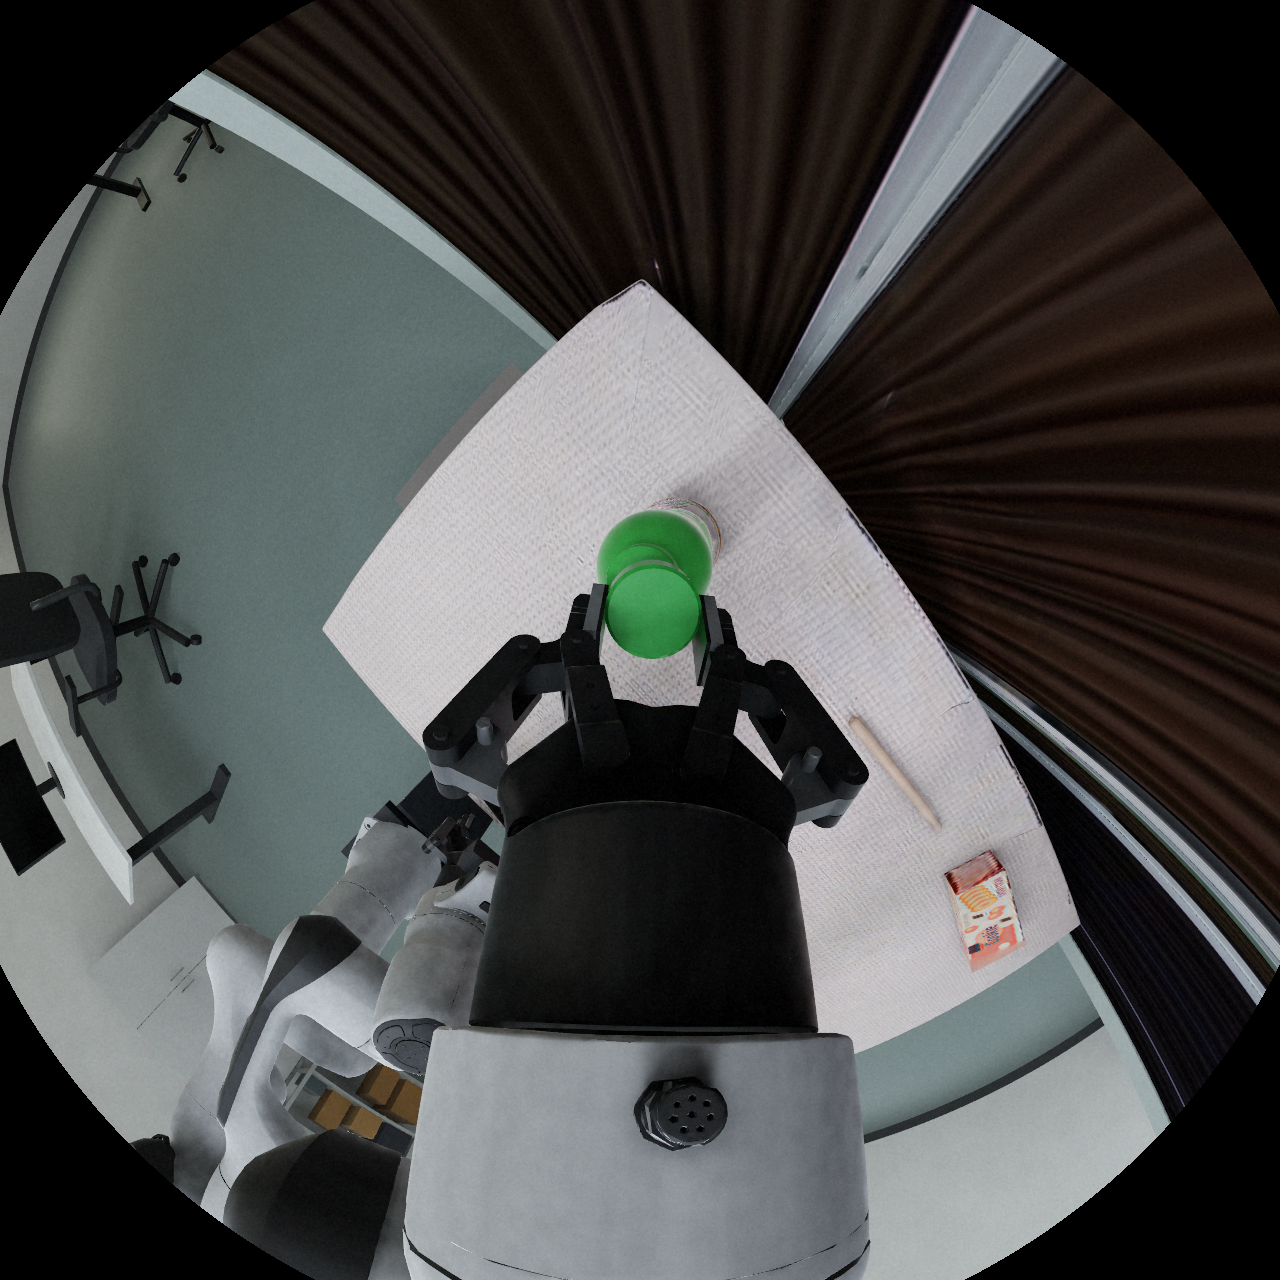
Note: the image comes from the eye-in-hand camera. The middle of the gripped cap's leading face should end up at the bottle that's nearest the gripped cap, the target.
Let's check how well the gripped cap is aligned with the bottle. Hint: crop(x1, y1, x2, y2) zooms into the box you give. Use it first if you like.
crop(550, 510, 760, 720)
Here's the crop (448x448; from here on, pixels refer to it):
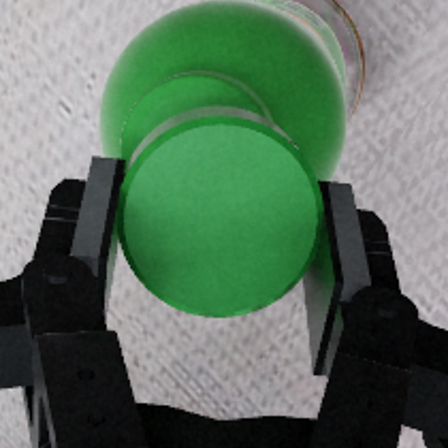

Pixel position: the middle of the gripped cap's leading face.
(217, 201)

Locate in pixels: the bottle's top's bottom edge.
(194, 229)

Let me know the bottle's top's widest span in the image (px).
154 px

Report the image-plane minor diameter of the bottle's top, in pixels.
148 px

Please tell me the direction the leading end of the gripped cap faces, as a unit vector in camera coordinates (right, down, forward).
[-0.02, -0.28, 0.96]

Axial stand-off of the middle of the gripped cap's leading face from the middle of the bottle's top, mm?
Can't tell exactly from nearly end-on: about 0 to 20 mm. A side view would help.

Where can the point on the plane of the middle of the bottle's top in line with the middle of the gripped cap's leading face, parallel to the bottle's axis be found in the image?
(222, 192)

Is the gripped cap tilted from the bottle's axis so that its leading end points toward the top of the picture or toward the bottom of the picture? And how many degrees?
0°

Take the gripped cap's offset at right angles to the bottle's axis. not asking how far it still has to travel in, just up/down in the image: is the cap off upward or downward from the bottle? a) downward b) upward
a

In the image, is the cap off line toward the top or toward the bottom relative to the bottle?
Toward the bottom

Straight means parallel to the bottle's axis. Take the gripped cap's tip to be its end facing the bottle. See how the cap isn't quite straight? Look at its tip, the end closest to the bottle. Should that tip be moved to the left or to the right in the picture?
Right

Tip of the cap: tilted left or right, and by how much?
Left by 9°
